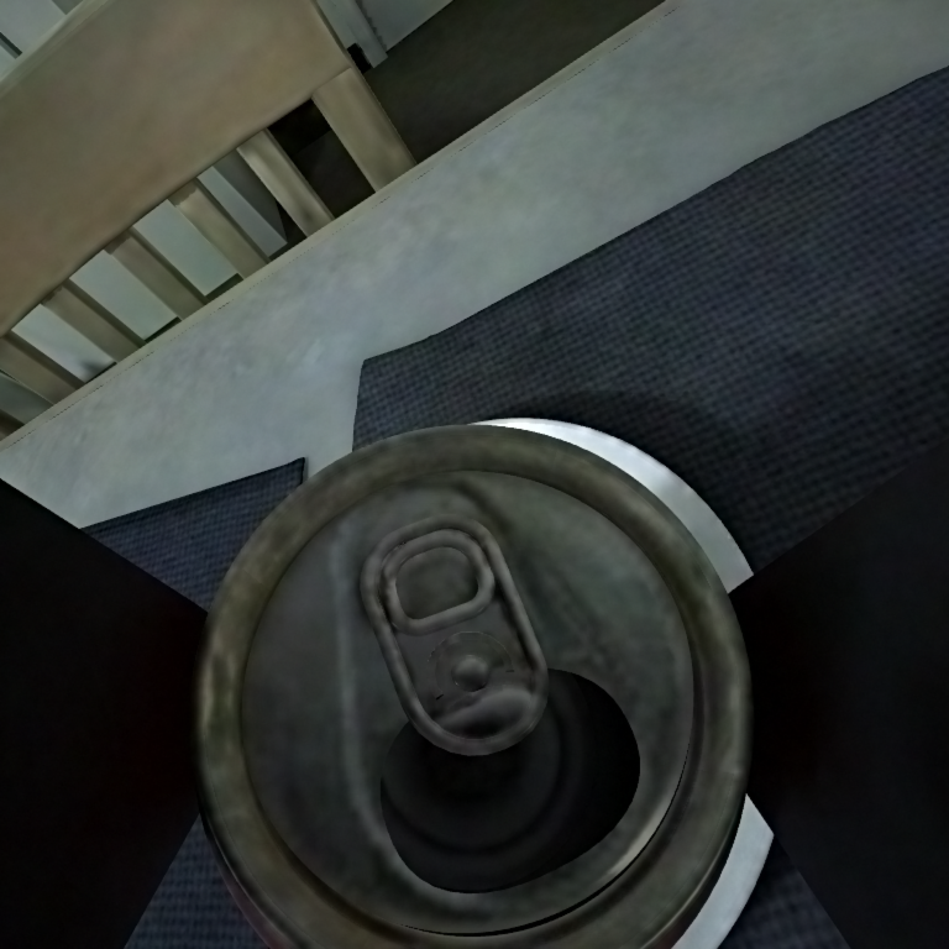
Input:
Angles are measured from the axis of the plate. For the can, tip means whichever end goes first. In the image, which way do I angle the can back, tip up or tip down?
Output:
Tip up

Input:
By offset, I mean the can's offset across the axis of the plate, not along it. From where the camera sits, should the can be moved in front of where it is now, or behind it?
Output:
behind

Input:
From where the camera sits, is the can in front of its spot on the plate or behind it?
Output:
in front

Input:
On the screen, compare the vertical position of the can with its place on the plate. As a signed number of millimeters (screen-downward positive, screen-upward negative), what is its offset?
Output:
+16 mm

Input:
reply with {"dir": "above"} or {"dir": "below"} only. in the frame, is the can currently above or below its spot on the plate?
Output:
{"dir": "below"}

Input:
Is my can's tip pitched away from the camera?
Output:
Yes.

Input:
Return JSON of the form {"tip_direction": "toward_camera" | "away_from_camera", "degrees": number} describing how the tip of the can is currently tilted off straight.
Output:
{"tip_direction": "away_from_camera", "degrees": 25.0}
